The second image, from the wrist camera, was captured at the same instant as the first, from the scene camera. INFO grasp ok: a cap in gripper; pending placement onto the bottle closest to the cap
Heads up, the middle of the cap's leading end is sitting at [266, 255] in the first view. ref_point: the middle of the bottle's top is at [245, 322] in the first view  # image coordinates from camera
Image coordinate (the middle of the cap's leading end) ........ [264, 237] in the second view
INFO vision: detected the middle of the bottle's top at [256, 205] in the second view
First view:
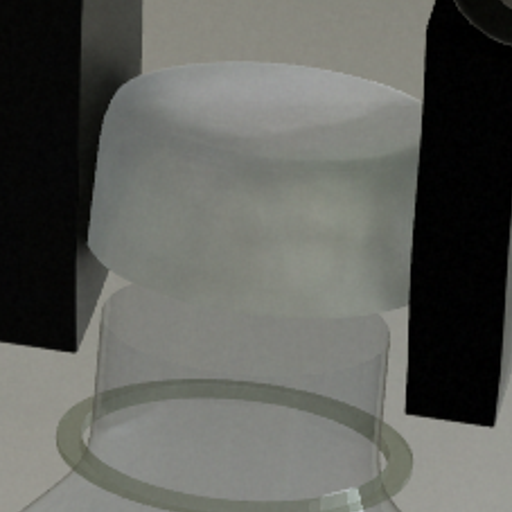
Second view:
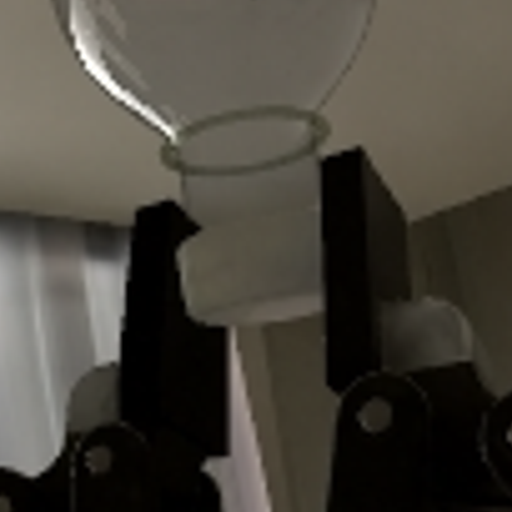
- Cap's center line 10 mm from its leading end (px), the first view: [279, 132]
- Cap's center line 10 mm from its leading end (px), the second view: [274, 298]
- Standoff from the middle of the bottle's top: 4.6 mm
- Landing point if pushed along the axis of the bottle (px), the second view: [260, 210]
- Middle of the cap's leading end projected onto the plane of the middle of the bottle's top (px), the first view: [261, 310]
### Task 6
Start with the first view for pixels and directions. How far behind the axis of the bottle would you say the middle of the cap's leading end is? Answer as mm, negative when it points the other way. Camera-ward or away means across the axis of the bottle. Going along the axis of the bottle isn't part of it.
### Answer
2.9
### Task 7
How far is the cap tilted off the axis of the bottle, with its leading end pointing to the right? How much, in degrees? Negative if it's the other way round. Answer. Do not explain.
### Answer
-1
